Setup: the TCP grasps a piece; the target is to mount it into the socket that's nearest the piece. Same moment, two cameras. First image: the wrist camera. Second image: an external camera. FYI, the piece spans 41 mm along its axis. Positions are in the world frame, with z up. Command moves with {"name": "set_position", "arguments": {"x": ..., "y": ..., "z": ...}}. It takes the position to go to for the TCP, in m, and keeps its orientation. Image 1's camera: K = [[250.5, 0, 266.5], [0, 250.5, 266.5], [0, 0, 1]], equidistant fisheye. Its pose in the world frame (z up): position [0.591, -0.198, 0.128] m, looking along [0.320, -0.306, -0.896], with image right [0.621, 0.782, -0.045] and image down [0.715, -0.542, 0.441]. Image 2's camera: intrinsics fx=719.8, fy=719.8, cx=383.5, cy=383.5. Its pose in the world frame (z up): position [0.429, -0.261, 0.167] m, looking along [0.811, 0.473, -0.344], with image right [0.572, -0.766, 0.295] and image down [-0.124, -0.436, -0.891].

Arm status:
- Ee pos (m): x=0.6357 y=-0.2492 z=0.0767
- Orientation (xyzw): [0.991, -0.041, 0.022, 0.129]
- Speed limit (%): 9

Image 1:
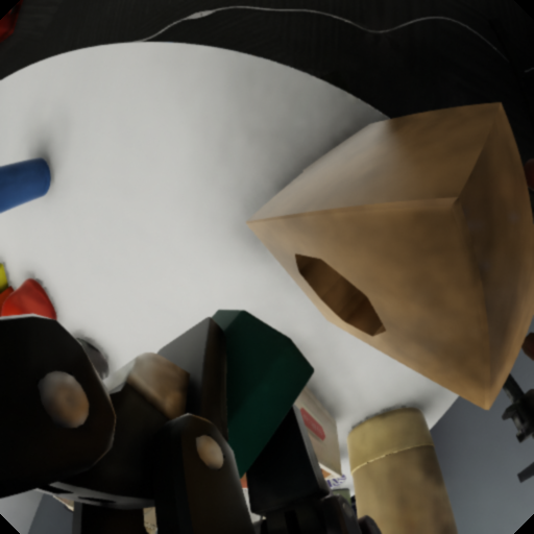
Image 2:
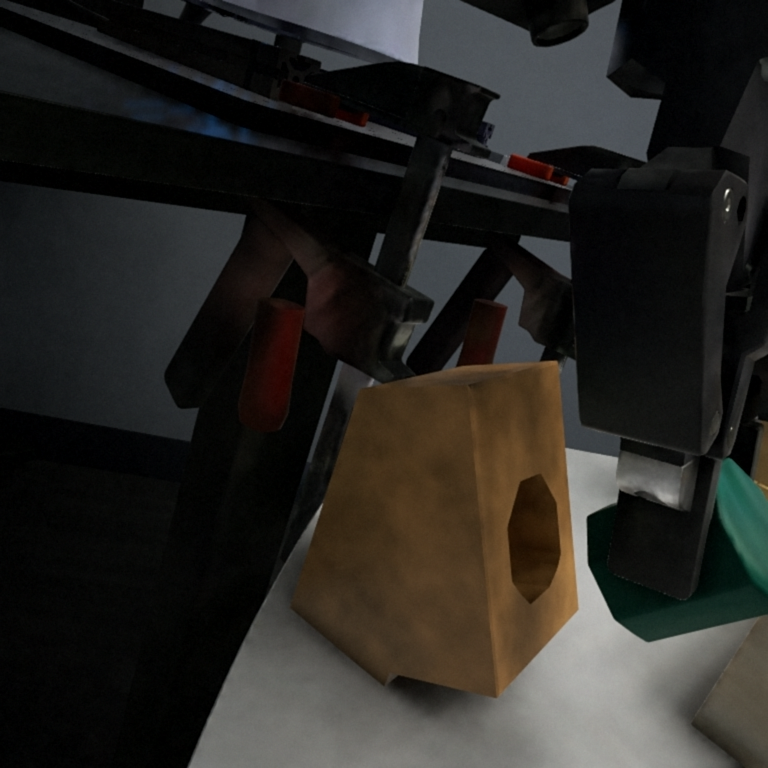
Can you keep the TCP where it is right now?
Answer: {"name": "set_position", "arguments": {"x": 0.6357, "y": -0.2492, "z": 0.0767}}
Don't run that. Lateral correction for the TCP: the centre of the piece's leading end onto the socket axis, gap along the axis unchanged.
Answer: {"name": "set_position", "arguments": {"x": 0.6387, "y": -0.2459, "z": 0.0829}}
